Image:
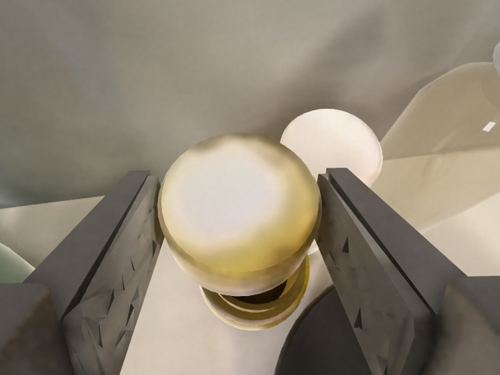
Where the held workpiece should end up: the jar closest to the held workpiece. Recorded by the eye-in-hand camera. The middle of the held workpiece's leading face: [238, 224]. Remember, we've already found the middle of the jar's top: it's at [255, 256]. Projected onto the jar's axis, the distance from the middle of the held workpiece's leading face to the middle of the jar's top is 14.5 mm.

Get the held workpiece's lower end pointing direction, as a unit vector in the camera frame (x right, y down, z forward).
[-0.01, 0.51, 0.86]

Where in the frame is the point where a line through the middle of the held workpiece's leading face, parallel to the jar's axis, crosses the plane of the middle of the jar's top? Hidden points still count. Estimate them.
[238, 240]

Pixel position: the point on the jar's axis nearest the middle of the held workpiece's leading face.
[258, 242]

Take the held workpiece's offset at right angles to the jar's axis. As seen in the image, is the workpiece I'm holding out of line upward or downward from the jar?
upward

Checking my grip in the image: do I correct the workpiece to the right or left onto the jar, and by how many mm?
Right, 4 mm

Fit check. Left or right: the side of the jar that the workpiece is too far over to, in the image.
Left

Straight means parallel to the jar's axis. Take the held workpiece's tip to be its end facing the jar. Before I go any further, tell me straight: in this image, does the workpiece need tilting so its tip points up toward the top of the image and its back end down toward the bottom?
Yes

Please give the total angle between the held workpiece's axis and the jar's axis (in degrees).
6 degrees
